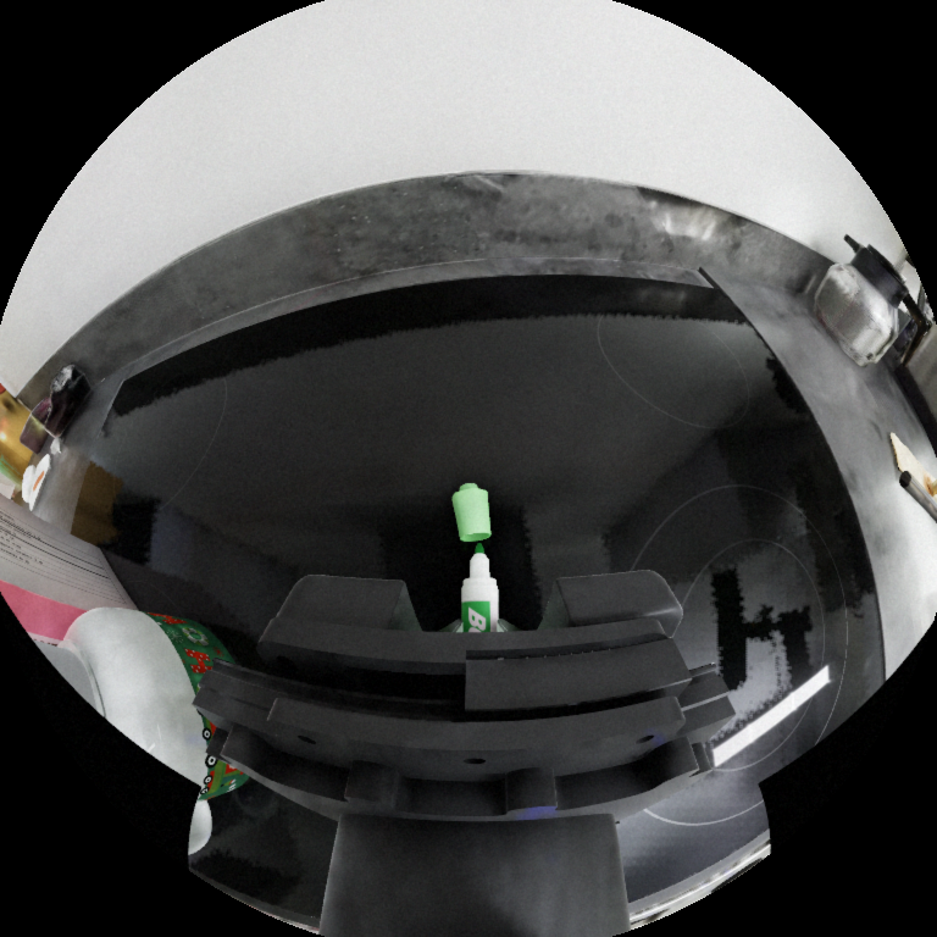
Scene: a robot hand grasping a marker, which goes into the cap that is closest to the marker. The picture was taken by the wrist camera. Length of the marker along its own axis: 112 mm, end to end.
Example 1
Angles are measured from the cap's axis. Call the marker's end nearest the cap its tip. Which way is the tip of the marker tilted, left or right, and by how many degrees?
Right, 7 degrees
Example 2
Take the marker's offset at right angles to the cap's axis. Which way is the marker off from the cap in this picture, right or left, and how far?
Right, 1 mm
